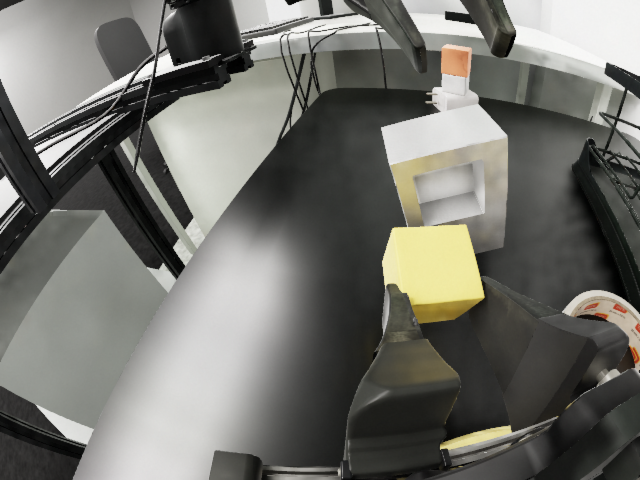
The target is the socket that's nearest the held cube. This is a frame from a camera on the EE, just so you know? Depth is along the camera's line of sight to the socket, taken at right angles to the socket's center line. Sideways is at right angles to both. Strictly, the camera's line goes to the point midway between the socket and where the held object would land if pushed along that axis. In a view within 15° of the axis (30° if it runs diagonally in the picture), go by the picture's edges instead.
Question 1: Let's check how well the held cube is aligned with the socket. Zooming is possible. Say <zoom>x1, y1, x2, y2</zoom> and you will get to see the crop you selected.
<zoom>260, 100, 540, 380</zoom>
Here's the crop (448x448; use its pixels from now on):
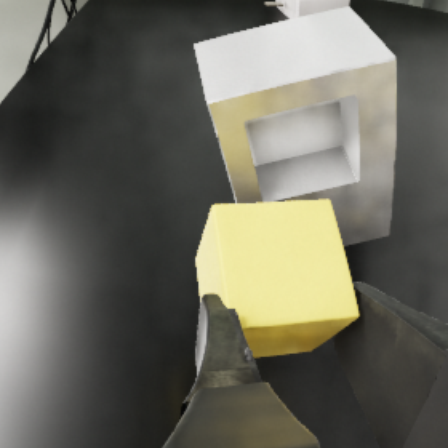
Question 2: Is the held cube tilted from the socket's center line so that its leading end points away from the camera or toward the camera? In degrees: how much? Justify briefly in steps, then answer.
If it were straight, the held cube would be seen about 49° from end-on
It's seen about 65° from end-on
Its rear end leans 65 - 49 = 16° away from the camera, so its leading end points toward the camera
=> toward, 16 degrees
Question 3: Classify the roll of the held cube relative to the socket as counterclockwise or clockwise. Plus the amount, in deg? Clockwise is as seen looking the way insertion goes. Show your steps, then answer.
Across its leading end, its midline runs from (202, 233) to (311, 227)
Matched to the socket, that would run from (202, 242) to (314, 217)
So it's rolled about 20° clockwise
=> clockwise, 20 degrees
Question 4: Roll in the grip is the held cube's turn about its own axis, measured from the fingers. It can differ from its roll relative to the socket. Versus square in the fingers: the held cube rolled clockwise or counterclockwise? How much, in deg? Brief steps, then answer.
Across its leading end, its midline runs from (202, 233) to (311, 227)
Square in the fingers, that would run from (202, 232) to (311, 227)
So it's rolled about 1° counterclockwise
=> counterclockwise, 1 degree
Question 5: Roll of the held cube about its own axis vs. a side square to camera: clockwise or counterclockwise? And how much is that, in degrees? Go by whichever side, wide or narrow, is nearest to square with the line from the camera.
clockwise, 20 degrees
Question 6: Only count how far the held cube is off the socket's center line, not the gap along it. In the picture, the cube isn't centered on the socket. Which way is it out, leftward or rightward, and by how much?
Leftward, 21.9 mm
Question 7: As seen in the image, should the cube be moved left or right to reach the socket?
Right
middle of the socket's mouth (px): (307, 152)
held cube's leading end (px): (258, 230)
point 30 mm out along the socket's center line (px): (332, 219)
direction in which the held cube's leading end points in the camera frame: [-0.03, -0.88, 0.48]
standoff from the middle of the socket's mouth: 25.6 mm
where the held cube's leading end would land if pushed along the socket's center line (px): (246, 173)
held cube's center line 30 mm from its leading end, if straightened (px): (274, 316)
